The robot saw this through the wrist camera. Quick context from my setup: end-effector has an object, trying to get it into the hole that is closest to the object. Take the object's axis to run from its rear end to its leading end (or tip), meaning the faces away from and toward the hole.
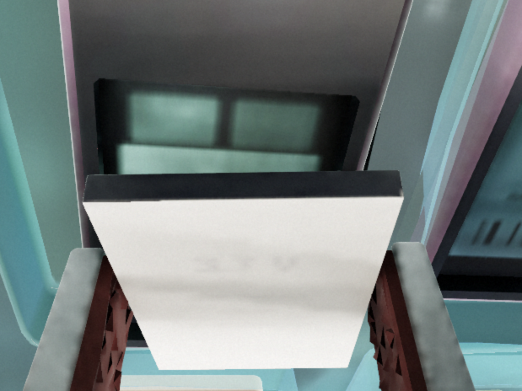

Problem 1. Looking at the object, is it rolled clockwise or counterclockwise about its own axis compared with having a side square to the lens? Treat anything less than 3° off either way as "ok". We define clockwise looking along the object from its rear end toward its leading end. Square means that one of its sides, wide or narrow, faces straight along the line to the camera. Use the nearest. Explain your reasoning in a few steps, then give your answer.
Across its leading end, its midline runs from (133, 284) to (366, 281)
Square to the camera, that would run from (132, 283) to (365, 282)
So it's rolled about 1° counterclockwise
Answer: ok
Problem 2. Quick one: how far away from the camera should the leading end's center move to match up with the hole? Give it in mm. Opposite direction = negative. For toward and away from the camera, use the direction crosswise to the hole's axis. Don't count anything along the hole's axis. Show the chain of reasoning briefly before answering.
Leading end at (249, 282), hole at (215, 237)
Gap along the axis ≈ 13.6 mm
Pushed straight in, it lands at (245, 229)
Its miss has a component of 6.8 px toward the camera
Scale that way ≈ 3.62 px/mm
Offset = 6.8 / 3.62 = 1.9 mm
Answer: 1.9
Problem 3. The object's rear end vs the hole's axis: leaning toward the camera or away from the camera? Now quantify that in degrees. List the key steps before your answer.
If it were straight, the object would be seen about 50° from end-on
It's seen about 64° from end-on
Its rear end leans 64 - 50 = 14° away from the camera, so its leading end points toward the camera
Answer: away, 14°
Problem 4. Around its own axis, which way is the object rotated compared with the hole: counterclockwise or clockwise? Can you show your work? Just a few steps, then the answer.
Across its leading end, its midline runs from (133, 284) to (366, 281)
Matched to the hole, that would run from (131, 276) to (362, 288)
So it's rolled about 8° counterclockwise
Answer: counterclockwise
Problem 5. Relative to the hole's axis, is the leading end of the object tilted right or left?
right
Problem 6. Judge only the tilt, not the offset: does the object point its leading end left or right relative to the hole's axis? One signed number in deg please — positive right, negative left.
3
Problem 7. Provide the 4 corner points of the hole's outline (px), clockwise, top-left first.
(91, 74), (364, 94), (296, 343), (108, 340)
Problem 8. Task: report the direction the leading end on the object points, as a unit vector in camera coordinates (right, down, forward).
[-0.01, -0.82, 0.57]
